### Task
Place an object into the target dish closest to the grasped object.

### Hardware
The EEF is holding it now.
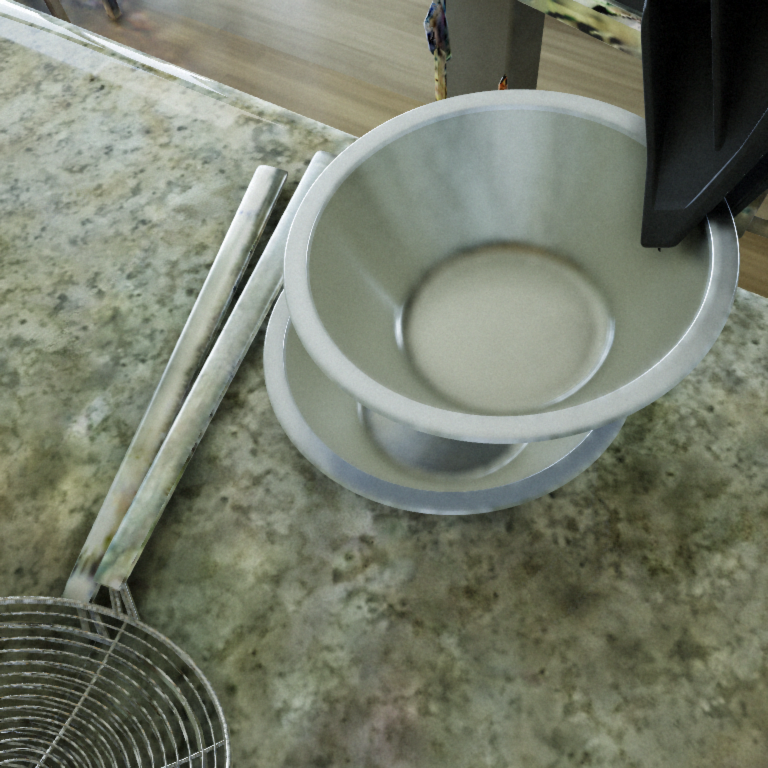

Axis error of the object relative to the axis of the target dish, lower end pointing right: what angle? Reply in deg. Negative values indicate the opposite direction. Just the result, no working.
4
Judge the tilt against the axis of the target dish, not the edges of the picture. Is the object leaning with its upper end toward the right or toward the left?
Its upper end is leaning toward the left.
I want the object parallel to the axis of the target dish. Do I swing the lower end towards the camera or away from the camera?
towards
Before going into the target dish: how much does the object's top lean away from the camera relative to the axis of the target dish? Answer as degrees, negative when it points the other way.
-2
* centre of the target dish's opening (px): (448, 338)
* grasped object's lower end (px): (503, 327)
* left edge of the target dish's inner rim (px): (284, 329)
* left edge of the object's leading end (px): (402, 326)
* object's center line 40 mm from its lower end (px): (501, 257)
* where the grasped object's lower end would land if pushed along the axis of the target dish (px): (501, 341)
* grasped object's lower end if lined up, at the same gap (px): (448, 324)
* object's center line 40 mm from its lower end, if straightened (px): (511, 254)
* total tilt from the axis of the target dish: 5 deg
